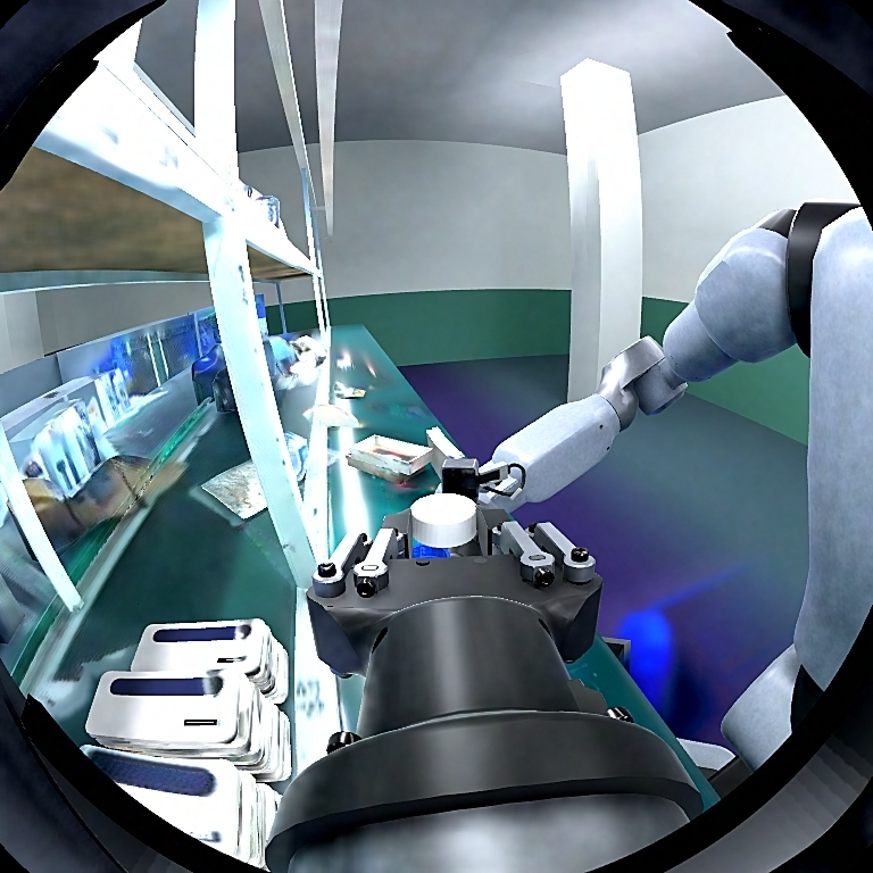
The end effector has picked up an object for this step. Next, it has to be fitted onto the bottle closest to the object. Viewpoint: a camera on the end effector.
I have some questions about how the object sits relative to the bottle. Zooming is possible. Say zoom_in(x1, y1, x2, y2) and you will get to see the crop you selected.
zoom_in(380, 470, 520, 610)
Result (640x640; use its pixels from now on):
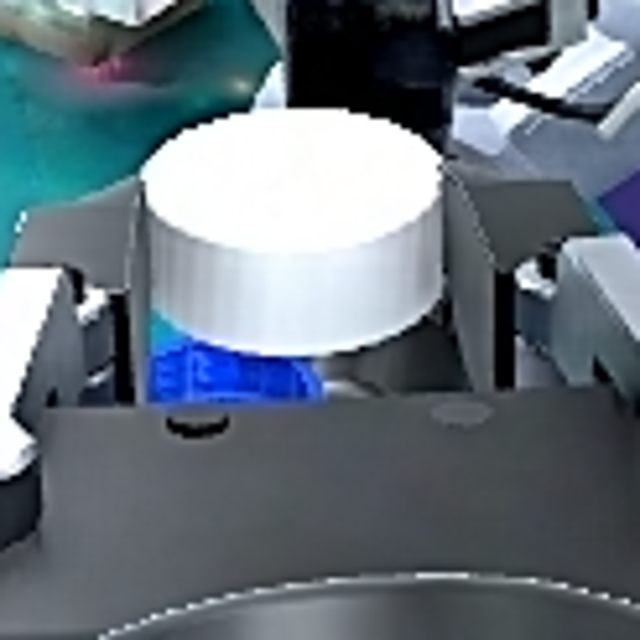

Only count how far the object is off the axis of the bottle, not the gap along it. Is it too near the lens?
Yes

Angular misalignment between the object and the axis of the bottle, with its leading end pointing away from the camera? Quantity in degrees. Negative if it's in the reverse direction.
-4.7

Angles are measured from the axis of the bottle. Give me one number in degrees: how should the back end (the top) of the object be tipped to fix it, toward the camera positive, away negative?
+4.7°
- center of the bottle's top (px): (212,400)
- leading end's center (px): (295,278)
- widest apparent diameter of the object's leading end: 299 px
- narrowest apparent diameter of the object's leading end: 148 px
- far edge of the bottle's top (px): (211,334)
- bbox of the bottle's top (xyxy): [99, 334, 326, 473]
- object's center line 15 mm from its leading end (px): (292,171)
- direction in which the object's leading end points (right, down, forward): [0.03, 0.96, 0.29]
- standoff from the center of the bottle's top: 24.4 mm
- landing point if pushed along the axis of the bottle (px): (301,428)
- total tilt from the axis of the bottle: 4.7°
